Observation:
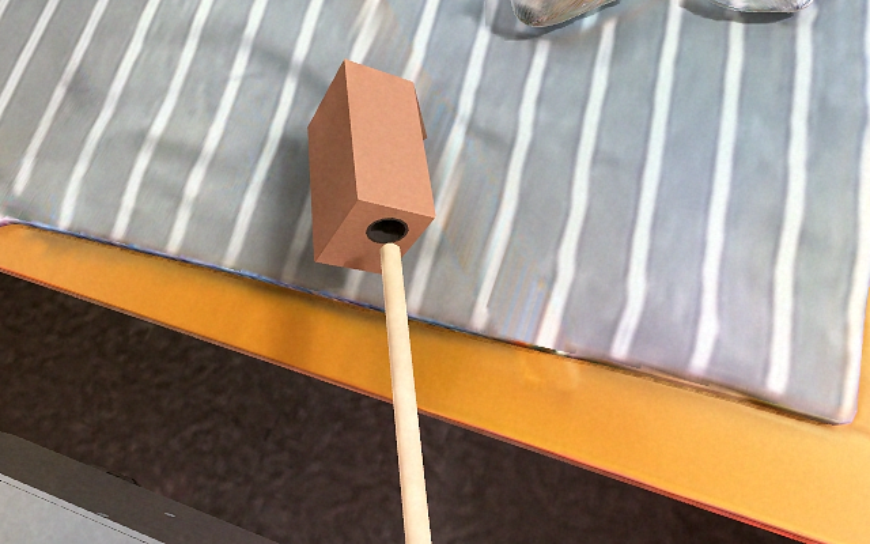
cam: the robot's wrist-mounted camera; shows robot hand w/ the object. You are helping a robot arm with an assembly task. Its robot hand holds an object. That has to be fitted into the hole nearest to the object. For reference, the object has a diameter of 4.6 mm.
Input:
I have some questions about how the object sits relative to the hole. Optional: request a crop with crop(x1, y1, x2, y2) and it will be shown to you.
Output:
crop(300, 160, 500, 360)
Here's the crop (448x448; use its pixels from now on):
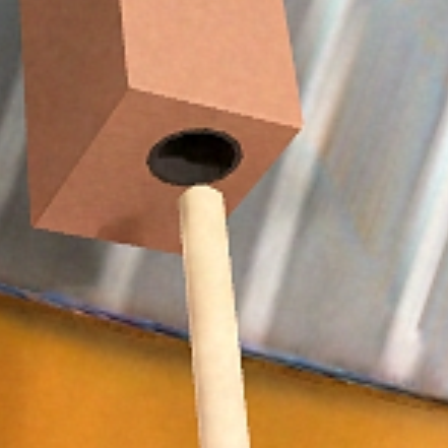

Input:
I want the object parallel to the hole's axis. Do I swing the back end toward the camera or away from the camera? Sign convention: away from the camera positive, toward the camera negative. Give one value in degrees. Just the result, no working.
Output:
1

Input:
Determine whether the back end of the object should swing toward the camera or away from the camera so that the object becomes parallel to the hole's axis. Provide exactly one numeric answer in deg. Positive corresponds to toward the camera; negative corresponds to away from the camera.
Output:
-1

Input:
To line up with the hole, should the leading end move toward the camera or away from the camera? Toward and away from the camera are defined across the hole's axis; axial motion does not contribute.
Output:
Away

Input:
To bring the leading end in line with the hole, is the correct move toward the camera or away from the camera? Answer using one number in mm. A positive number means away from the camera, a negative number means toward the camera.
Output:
1.9

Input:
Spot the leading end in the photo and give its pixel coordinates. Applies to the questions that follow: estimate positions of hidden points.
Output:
[200, 192]

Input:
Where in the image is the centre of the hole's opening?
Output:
[194, 158]

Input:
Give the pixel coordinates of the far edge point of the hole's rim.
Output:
[197, 182]

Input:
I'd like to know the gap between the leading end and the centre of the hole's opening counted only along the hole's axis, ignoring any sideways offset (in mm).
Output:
5.8

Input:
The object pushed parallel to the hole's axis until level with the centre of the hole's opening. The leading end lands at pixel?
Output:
[194, 147]

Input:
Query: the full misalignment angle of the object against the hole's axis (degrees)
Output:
1
